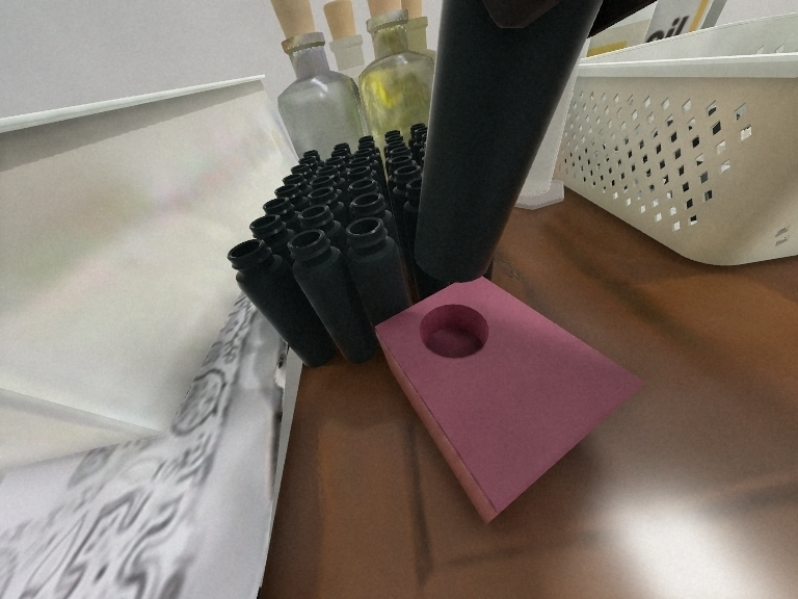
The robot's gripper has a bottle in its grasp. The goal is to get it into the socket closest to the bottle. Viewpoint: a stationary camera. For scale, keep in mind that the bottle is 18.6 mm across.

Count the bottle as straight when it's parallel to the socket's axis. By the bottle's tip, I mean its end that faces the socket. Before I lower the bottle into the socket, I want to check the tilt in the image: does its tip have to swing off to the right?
Yes
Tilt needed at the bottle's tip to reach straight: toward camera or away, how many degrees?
Toward, 4°
